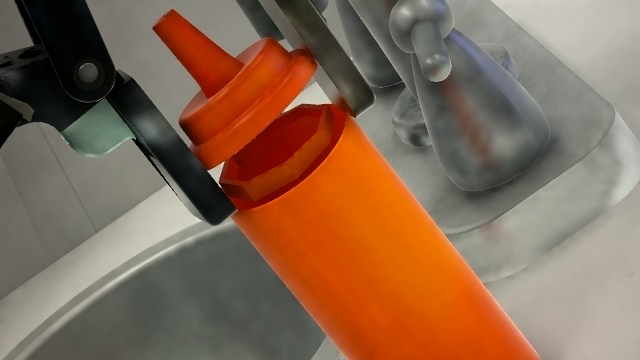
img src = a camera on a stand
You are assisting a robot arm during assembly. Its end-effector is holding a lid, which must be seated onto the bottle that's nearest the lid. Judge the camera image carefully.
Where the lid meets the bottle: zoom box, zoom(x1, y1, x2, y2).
zoom(130, 0, 420, 290)
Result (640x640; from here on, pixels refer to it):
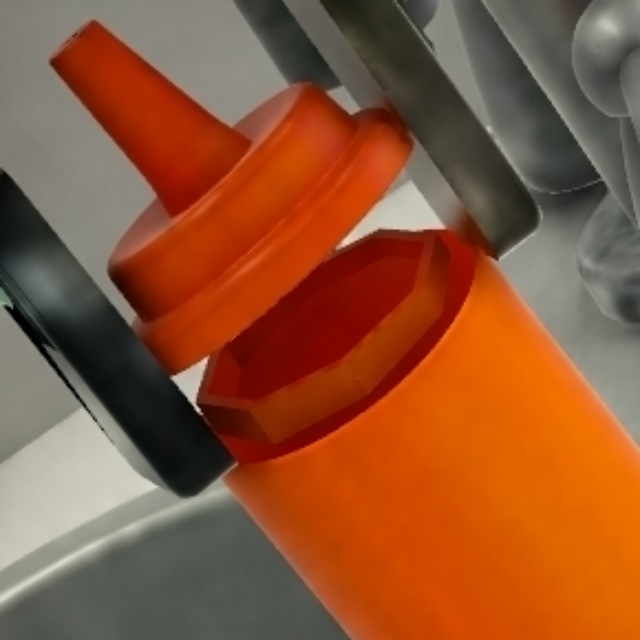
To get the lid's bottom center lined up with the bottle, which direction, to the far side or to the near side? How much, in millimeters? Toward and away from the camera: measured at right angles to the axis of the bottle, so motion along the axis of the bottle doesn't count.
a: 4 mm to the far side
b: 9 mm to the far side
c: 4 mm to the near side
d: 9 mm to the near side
a
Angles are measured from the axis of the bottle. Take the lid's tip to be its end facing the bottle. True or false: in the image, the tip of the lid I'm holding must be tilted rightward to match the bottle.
False
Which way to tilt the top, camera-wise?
Toward the camera.
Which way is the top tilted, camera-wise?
Away from the camera.
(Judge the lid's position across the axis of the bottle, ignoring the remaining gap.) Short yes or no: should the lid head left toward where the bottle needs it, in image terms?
Yes
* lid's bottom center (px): (287, 262)
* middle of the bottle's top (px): (314, 318)
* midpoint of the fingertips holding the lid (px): (344, 352)
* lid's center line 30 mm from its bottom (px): (88, 34)
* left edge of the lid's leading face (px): (153, 378)
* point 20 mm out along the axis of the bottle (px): (205, 163)
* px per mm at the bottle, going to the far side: 3.5
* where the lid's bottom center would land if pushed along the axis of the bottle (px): (330, 323)
